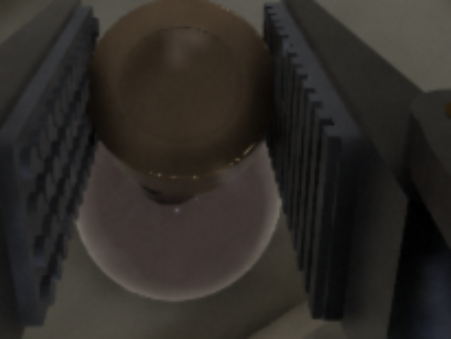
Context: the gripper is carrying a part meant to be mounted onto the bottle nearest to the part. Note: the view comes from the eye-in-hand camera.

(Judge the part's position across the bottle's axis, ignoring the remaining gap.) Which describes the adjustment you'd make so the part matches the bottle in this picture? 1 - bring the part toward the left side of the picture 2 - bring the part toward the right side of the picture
1

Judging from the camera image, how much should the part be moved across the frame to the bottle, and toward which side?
7.2 mm toward the left

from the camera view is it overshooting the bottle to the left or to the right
to the right

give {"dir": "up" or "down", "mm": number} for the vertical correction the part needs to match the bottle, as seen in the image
{"dir": "up", "mm": 5.9}

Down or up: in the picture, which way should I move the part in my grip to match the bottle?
up

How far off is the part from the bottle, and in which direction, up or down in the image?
5.9 mm down
